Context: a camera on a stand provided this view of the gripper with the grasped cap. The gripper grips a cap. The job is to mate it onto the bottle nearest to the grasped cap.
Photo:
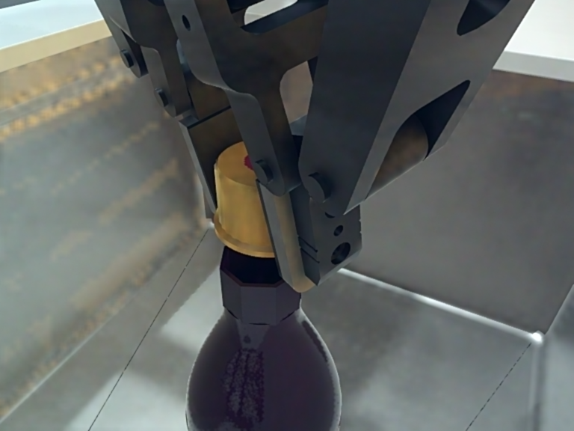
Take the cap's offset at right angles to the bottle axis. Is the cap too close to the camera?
No.
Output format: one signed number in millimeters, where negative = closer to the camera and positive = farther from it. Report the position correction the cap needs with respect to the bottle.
-2.1
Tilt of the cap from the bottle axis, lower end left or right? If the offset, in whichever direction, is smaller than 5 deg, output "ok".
ok
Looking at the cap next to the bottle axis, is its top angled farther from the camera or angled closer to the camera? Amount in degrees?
farther, 1.5 deg
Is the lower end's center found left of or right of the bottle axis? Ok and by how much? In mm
right, 3.0 mm
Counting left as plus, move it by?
3.0 mm
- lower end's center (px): (270, 220)
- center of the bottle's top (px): (261, 258)
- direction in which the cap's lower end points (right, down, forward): [-0.01, 0.82, 0.57]
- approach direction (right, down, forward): [-0.02, 0.80, 0.60]
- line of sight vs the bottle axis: 48.1 deg
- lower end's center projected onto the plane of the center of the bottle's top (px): (270, 253)
